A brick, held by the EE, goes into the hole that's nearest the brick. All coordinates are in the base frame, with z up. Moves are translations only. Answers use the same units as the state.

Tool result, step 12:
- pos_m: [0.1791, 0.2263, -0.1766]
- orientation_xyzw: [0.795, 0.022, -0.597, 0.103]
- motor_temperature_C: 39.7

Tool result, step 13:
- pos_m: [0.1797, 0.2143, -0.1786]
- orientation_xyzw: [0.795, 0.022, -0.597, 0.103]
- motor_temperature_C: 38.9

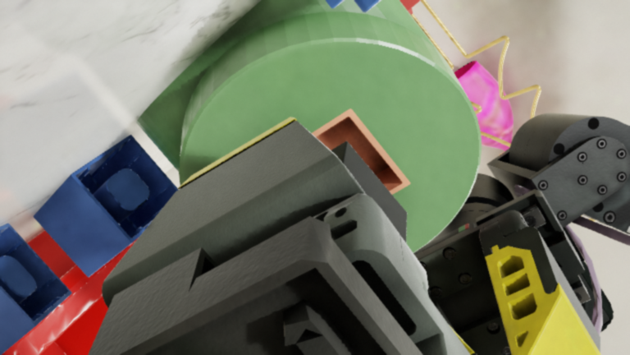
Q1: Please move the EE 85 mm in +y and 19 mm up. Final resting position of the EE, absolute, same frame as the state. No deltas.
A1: [0.1797, 0.2993, -0.1596]
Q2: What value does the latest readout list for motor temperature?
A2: 38.9 C
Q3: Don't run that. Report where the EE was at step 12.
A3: [0.1791, 0.2263, -0.1766]
